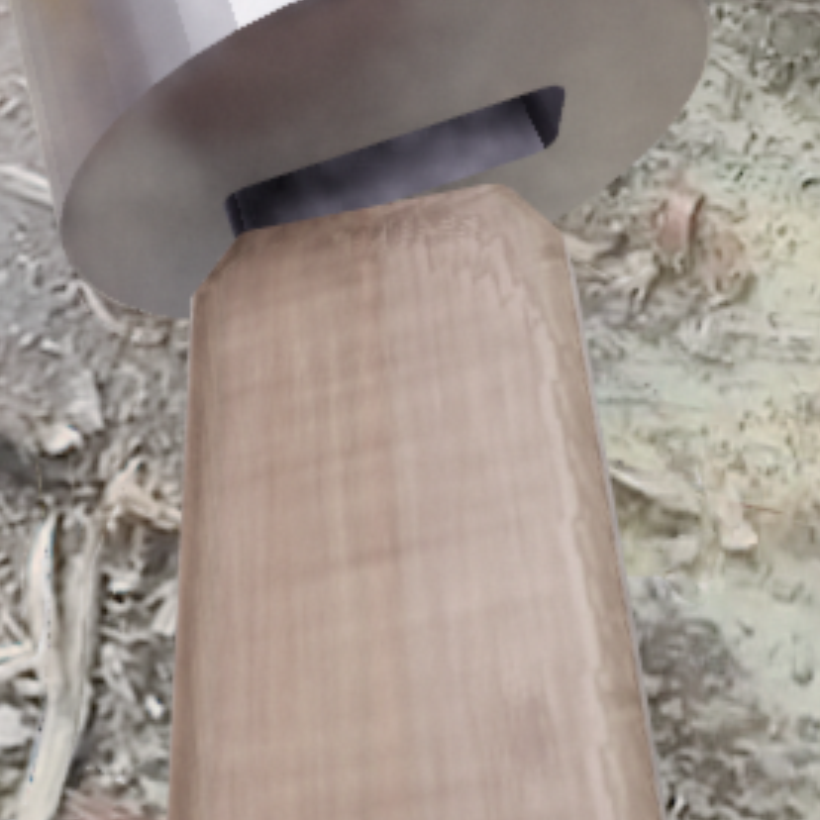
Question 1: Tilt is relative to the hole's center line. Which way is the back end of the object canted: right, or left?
It's canted left.

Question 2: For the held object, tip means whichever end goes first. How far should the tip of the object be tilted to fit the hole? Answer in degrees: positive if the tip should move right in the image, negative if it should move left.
-14°

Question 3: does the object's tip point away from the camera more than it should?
yes

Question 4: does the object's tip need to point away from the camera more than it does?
no

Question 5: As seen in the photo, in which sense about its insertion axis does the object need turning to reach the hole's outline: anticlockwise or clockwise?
clockwise

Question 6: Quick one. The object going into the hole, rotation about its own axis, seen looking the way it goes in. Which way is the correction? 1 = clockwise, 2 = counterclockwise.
1

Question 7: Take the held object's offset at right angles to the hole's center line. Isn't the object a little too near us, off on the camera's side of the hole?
Yes

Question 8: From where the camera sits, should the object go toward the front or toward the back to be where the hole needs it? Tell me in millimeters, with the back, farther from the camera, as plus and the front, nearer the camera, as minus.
+8.2 mm

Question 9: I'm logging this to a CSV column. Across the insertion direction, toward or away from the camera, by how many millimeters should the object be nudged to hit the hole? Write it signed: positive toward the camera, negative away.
-8.2

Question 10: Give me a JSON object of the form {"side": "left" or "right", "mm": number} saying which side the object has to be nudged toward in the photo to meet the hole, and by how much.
{"side": "right", "mm": 5.5}
